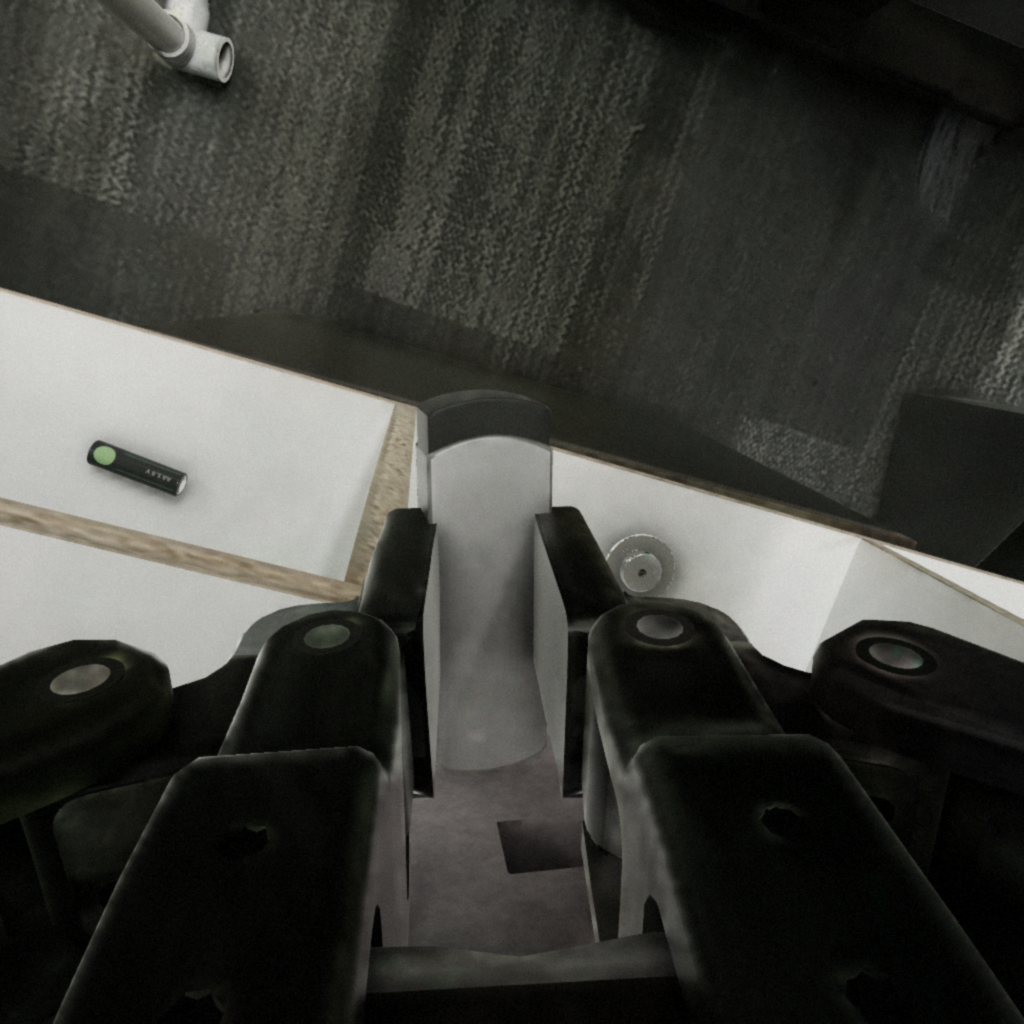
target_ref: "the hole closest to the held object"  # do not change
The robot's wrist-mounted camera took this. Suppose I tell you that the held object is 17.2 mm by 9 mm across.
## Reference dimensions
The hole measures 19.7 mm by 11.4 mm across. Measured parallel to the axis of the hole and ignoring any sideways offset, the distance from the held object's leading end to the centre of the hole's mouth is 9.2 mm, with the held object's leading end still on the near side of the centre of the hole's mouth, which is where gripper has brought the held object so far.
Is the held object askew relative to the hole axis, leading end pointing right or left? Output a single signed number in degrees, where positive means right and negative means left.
+0.6
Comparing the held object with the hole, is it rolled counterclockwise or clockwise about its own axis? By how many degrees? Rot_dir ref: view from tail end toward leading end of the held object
7.2° counterclockwise
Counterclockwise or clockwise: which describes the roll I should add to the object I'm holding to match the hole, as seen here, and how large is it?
Clockwise, 7.2°.
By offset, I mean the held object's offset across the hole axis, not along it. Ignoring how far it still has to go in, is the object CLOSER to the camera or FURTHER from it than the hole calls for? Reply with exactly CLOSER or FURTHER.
FURTHER
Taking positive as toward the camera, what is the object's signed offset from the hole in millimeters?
-7.6 mm
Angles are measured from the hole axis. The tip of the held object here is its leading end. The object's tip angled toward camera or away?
away
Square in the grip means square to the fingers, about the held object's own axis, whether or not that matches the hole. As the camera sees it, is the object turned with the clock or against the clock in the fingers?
against
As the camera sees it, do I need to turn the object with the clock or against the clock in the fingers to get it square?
with
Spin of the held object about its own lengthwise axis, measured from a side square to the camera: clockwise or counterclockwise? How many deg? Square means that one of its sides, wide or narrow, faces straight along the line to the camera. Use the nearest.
14.4° counterclockwise
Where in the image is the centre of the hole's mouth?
(568, 840)
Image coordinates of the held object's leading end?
(485, 753)
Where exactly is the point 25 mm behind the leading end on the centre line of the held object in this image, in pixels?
(484, 603)
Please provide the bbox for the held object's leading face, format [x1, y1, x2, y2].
[431, 730, 541, 779]
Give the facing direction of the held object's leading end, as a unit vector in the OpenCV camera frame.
[0.00, 0.96, 0.29]
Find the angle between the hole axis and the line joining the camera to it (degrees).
52.4
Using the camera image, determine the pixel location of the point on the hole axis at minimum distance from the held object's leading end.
(570, 785)
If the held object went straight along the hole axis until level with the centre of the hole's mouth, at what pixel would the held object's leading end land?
(485, 805)
